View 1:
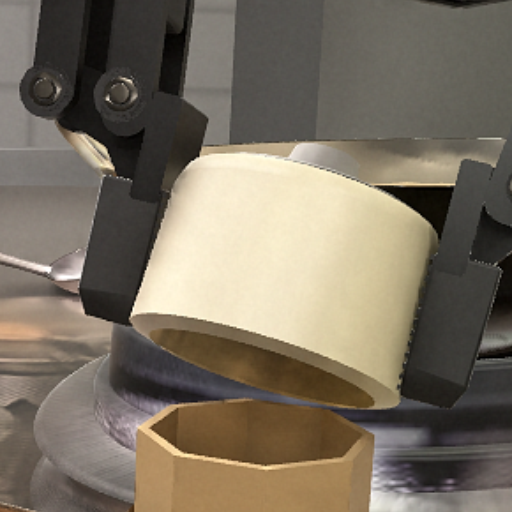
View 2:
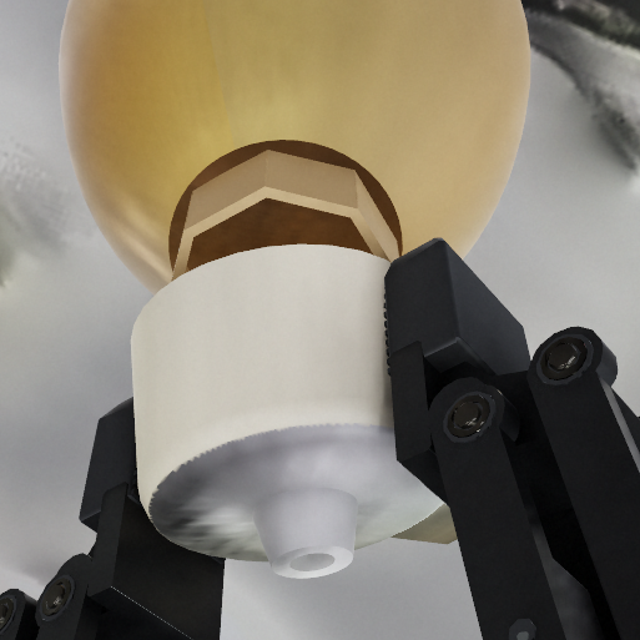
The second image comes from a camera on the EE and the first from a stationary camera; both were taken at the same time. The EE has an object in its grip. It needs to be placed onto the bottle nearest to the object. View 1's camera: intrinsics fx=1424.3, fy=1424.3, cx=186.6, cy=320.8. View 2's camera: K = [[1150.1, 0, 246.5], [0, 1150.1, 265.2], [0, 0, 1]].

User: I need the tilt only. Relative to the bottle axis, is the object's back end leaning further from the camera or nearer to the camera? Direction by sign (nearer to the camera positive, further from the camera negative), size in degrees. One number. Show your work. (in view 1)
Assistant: If it were straight, the object would be seen about 75° from end-on
It's seen about 99° from end-on
Its back end leans 99 - 75 = 24° further from the camera, so its leading end points nearer to the camera
Answer: -24
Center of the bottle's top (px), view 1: [256, 430]
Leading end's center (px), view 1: [260, 371]
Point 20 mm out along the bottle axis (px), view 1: [264, 283]
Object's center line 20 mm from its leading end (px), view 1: [304, 230]
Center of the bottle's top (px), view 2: [282, 296]
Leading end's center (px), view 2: [279, 327]
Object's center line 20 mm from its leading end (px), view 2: [298, 472]
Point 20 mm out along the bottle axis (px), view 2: [279, 379]
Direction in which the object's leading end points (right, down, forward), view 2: [-0.09, -0.80, 0.60]
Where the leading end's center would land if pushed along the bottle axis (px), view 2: [280, 295]
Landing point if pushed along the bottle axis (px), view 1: [257, 431]
